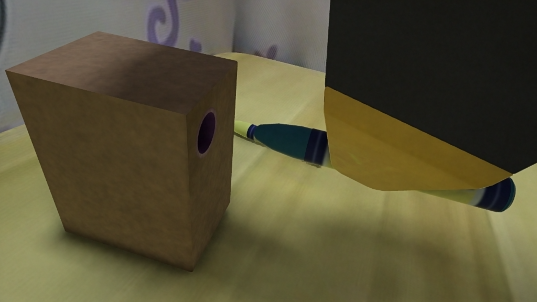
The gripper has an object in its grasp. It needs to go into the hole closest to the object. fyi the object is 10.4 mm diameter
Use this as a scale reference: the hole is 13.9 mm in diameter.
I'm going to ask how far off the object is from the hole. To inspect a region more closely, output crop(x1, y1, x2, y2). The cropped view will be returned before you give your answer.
crop(160, 60, 330, 230)
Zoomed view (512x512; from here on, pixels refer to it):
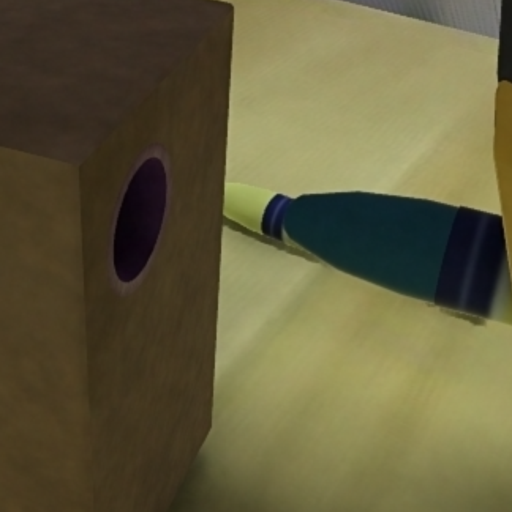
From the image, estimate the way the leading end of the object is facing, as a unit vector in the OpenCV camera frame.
[-0.95, -0.25, 0.18]
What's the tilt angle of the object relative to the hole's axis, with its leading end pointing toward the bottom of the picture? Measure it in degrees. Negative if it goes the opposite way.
0
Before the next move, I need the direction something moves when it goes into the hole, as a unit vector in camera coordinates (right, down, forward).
[-0.96, -0.24, 0.16]
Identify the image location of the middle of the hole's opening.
[141, 220]
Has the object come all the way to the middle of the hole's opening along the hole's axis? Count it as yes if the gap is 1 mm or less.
no
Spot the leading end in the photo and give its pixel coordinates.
[288, 215]
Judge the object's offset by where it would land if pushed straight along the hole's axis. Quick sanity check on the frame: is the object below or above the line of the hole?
Above
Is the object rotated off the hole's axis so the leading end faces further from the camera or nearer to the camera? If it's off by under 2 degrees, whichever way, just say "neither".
neither
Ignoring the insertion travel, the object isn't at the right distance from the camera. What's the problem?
It's too close to the camera.
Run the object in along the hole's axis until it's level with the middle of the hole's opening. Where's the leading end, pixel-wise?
[143, 179]
